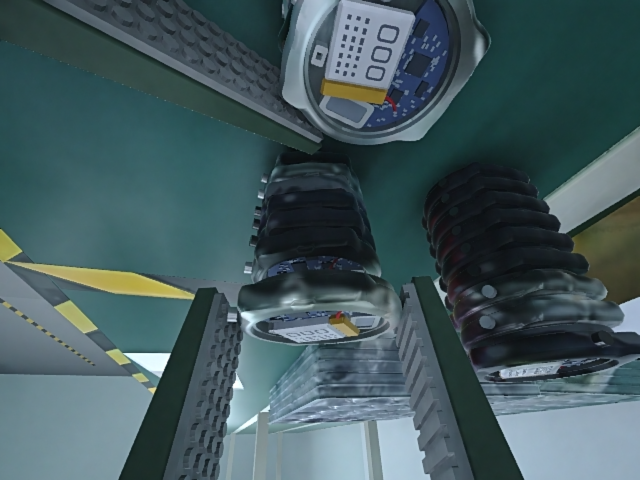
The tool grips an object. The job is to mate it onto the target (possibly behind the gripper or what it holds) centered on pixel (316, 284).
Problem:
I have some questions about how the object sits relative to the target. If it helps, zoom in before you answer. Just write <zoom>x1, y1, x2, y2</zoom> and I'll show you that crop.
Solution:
<zoom>200, 100, 510, 410</zoom>
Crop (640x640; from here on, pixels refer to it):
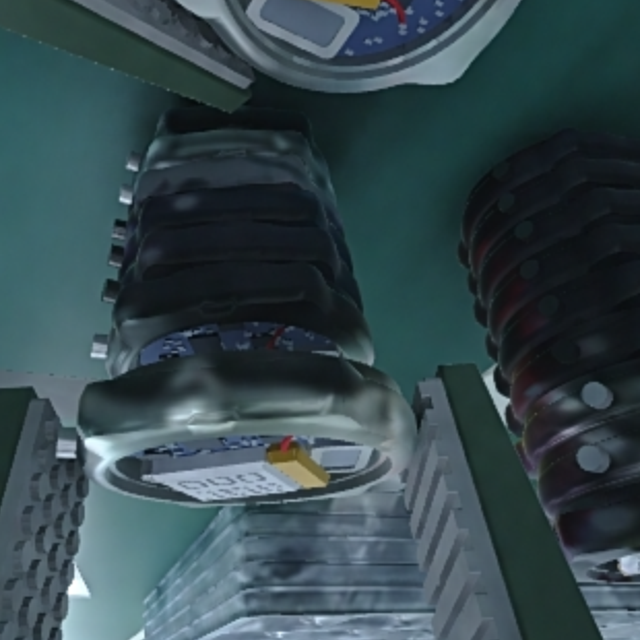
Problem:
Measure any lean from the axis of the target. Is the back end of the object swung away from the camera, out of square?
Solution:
Yes
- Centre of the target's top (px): (239, 380)
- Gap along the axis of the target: 10.8 mm
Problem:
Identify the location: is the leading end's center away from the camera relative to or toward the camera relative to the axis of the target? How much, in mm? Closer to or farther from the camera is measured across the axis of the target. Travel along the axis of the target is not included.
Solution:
13.7 mm toward
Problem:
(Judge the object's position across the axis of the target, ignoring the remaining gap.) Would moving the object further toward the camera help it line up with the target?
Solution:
No
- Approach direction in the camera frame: [-0.03, -0.83, 0.56]
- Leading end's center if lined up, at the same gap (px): (241, 442)
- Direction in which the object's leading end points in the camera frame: [-0.04, -0.87, 0.50]
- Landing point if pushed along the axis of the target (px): (244, 340)
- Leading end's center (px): (246, 407)
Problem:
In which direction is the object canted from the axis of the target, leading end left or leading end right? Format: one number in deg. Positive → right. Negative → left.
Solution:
0
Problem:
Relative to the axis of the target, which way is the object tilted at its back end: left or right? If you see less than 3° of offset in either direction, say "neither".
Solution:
neither
